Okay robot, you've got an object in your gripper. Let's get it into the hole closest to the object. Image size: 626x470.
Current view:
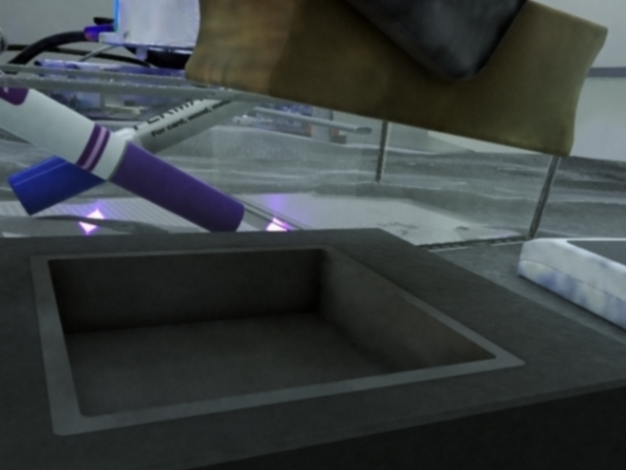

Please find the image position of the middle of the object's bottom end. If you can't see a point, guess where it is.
[356, 115]
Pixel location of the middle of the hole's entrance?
[245, 302]
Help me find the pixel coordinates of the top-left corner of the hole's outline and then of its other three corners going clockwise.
[47, 259], [323, 248], [499, 357], [81, 418]
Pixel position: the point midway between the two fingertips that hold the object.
[405, 24]
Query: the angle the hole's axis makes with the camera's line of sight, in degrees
70°
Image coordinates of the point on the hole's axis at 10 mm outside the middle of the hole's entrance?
[248, 235]
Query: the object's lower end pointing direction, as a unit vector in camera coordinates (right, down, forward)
[-0.19, 0.93, 0.30]
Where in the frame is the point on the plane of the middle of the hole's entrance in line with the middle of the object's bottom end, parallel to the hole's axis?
[341, 265]
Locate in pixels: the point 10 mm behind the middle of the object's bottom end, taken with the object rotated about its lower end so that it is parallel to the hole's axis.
[362, 50]
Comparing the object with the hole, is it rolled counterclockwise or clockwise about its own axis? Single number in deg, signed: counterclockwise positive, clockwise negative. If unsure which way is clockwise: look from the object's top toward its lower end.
-3
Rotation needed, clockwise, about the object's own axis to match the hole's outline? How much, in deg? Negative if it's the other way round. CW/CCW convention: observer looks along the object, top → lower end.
-3
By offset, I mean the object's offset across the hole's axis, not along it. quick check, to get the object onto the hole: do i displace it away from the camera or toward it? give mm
toward the camera, 23 mm
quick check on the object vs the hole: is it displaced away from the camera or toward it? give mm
away from the camera, 23 mm
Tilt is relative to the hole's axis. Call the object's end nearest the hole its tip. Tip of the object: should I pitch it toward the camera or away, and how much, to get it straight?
Away, 3°
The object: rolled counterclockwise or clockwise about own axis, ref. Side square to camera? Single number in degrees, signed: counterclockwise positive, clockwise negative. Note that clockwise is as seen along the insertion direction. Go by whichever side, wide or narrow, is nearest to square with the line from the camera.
26
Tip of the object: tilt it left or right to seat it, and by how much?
Right by 6°
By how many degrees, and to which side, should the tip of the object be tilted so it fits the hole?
6° to the right
